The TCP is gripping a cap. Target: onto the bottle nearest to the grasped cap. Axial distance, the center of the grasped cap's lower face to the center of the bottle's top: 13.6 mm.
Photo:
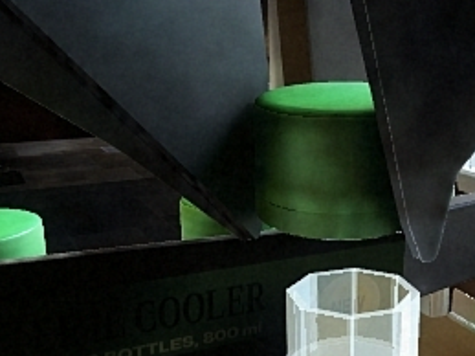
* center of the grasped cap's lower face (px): (342, 206)
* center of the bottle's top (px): (352, 291)
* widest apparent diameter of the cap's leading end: 173 px
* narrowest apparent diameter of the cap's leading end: 60 px
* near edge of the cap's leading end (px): (342, 240)
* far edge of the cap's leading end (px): (343, 180)
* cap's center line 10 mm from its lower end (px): (342, 141)
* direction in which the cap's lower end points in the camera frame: [0.00, 0.94, 0.35]
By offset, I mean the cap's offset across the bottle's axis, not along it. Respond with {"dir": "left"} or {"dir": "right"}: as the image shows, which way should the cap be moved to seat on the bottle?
{"dir": "right"}
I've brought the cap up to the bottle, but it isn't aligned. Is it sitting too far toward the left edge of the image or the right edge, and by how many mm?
The left edge, 1 mm
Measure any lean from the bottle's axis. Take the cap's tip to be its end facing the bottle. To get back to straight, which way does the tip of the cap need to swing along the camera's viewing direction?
Toward the camera
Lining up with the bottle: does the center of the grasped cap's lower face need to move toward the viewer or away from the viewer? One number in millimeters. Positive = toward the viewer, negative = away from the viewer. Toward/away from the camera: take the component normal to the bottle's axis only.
0
